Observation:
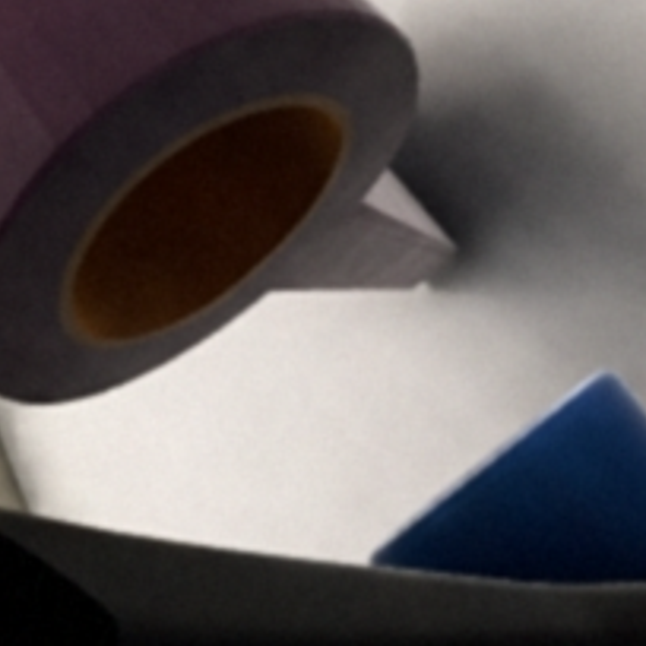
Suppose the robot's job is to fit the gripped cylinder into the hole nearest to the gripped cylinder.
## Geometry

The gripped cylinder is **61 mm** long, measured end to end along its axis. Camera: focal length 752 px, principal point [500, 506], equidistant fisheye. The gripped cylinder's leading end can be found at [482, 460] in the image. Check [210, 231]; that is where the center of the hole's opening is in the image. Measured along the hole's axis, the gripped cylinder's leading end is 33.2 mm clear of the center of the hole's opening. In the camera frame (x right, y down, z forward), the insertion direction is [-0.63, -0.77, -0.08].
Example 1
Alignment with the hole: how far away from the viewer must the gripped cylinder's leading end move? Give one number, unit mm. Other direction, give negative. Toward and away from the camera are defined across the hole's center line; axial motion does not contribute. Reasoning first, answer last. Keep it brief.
Leading end at [482, 460], hole at [210, 231]
Gap along the axis ≈ 33.2 mm
Pushed straight in, it lands at [272, 203]
Its miss has a component of 16.7 px away from the viewer
Scale that way ≈ 4.19 px/mm
Offset = 16.7 / 4.19 = 4.0 mm
Final answer: -4.0

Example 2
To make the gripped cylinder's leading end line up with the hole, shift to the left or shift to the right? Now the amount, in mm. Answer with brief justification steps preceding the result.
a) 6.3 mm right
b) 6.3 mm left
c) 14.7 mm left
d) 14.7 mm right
Leading end at [482, 460], hole at [210, 231]
Gap along the axis ≈ 33.2 mm
Pushed straight in, it lands at [272, 203]
Its miss has a component of 65.5 px to the right
Scale that way ≈ 10.35 px/mm
Offset = 65.5 / 10.35 = 6.3 mm
Final answer: b
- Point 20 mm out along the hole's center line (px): [336, 390]
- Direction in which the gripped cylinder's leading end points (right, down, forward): [-0.63, -0.77, -0.09]
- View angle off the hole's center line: 64 degrees
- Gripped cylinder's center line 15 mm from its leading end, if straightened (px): [580, 582]
